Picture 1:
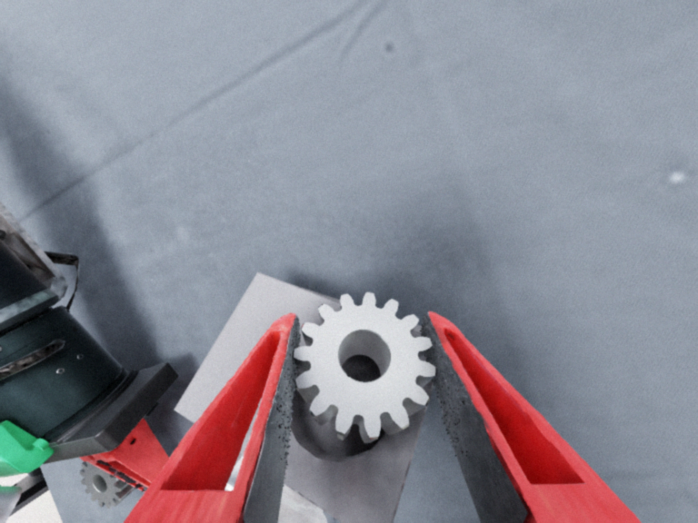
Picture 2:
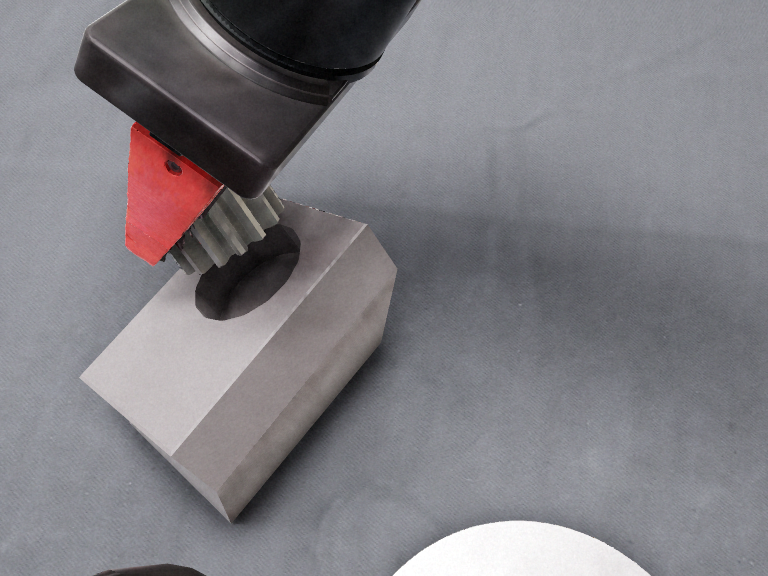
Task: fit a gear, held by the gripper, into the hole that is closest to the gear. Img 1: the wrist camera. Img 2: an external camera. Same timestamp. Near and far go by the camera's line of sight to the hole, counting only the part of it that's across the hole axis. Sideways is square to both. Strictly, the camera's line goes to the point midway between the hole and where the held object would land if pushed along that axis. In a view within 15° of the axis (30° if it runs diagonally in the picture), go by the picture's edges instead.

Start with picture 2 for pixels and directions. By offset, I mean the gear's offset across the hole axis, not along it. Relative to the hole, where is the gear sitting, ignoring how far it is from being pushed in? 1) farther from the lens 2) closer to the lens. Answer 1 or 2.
1
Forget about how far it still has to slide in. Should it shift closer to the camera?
Yes
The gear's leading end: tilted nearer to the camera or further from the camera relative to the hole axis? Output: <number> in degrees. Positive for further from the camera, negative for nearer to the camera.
-13
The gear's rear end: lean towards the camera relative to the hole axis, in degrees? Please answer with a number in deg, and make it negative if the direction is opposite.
-13
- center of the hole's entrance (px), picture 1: (337, 394)
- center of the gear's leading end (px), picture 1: (360, 375)
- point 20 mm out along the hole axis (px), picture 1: (323, 391)
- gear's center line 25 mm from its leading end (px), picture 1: (364, 355)
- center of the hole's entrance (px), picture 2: (246, 270)
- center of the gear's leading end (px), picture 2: (233, 237)
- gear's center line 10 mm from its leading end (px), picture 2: (216, 214)
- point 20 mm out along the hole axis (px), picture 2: (212, 231)
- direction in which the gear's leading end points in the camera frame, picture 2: [0.47, 0.75, 0.46]
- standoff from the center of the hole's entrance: 7.1 mm
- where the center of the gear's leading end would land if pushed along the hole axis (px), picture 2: (244, 250)
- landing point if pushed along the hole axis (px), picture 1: (362, 377)
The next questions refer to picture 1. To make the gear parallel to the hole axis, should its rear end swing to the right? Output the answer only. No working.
no
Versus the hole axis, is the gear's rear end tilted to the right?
yes
